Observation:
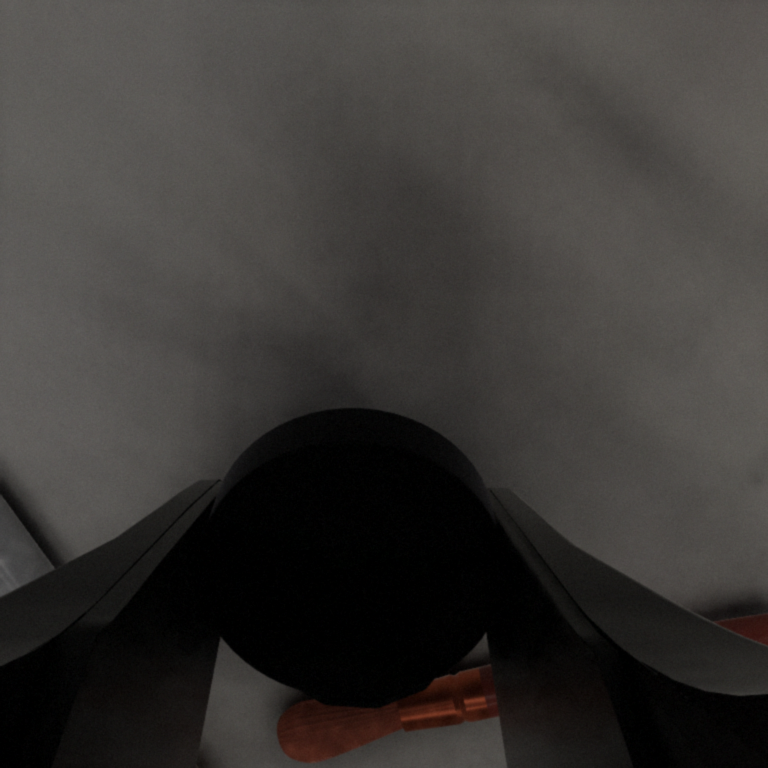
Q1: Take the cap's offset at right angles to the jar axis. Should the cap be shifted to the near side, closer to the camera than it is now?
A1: No
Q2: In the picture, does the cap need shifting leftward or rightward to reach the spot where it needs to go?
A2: It needs shifting rightward.
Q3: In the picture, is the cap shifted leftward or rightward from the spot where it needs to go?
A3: It's shifted leftward.
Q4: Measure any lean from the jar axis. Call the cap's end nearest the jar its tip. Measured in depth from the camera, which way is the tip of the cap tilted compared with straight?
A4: Toward the camera
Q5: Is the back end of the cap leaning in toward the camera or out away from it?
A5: away
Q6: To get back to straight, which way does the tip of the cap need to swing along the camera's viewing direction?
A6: Away from the camera
